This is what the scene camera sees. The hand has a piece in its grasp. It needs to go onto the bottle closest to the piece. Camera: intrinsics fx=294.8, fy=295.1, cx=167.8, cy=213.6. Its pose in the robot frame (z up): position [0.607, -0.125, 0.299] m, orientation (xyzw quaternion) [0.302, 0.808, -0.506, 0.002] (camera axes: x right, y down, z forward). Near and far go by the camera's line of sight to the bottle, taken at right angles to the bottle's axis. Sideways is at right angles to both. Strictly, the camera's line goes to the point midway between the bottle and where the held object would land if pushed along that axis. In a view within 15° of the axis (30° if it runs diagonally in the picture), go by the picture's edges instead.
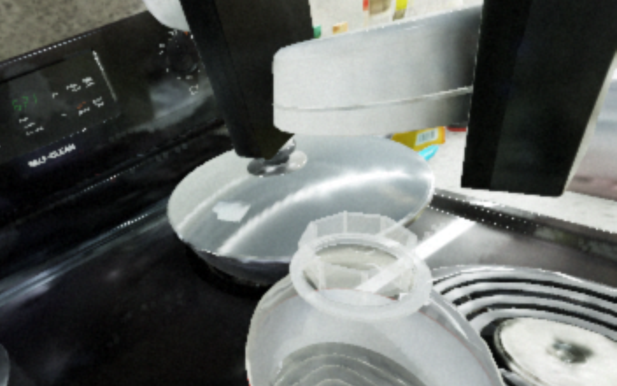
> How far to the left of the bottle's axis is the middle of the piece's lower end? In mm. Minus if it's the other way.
-3
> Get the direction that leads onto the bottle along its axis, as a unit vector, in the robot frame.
[0.00, 0.00, -1.00]
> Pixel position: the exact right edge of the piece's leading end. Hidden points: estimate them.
[507, 97]
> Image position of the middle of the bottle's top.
[354, 239]
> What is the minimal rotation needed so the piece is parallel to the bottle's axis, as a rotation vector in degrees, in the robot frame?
[-2, 8, 0]
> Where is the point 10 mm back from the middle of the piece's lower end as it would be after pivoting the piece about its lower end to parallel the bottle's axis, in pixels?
[374, 39]
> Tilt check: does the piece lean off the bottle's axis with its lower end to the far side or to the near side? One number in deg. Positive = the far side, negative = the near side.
-8
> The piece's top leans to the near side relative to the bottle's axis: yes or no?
No
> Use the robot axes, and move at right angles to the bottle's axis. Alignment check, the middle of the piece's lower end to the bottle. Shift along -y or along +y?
-y
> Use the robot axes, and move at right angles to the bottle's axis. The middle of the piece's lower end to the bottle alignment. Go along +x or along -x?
-x
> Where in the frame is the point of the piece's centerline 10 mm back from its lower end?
[378, 38]
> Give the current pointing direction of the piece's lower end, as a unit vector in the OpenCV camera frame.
[0.21, 0.89, 0.41]
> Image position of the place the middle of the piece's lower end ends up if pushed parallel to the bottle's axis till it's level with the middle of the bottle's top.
[367, 263]
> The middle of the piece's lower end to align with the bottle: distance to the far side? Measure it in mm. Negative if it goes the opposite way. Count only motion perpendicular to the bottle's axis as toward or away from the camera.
7
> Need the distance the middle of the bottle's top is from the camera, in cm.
8.0 cm
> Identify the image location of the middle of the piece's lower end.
[372, 111]
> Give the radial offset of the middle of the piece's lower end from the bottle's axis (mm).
8 mm
